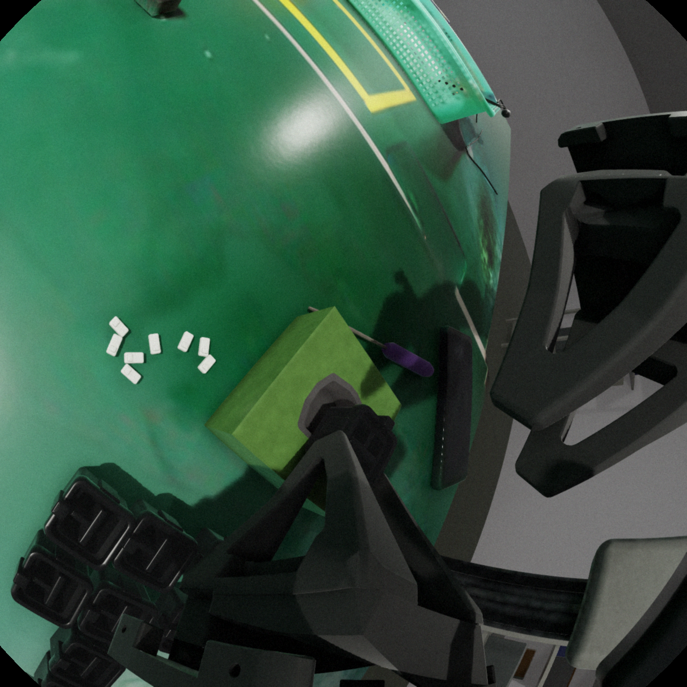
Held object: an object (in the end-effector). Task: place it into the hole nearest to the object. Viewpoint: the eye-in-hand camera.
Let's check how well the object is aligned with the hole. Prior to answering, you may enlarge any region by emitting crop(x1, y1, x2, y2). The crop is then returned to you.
crop(230, 350, 420, 540)
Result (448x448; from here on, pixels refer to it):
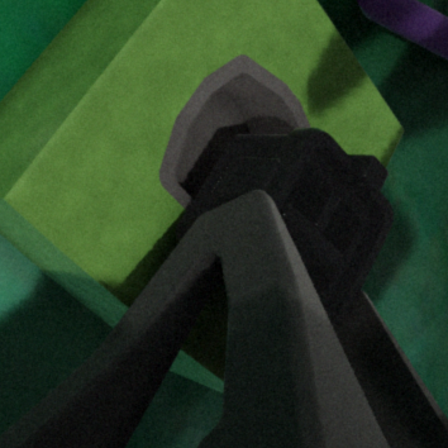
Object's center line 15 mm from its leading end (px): [296, 226]
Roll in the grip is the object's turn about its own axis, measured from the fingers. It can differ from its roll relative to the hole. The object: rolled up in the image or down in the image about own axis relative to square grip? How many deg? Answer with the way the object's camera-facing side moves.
2° down
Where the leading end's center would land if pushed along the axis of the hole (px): [239, 218]
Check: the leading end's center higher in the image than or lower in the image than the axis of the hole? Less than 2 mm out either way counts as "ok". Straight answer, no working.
Lower
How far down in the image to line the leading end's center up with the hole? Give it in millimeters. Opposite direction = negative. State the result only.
-11.2
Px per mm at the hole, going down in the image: 4.8
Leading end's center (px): [245, 219]
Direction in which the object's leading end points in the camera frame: [-0.66, 0.14, 0.73]
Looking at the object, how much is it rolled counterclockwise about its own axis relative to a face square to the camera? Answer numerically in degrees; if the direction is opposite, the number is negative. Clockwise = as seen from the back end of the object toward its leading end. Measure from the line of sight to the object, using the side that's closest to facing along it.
-28
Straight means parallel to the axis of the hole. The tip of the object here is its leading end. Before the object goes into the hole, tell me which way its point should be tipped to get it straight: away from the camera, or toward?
Toward
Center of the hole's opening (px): [248, 165]
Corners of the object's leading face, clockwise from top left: [235, 128], [311, 205], [254, 305], [168, 234]
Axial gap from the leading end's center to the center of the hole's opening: 1.8 mm
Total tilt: 4°
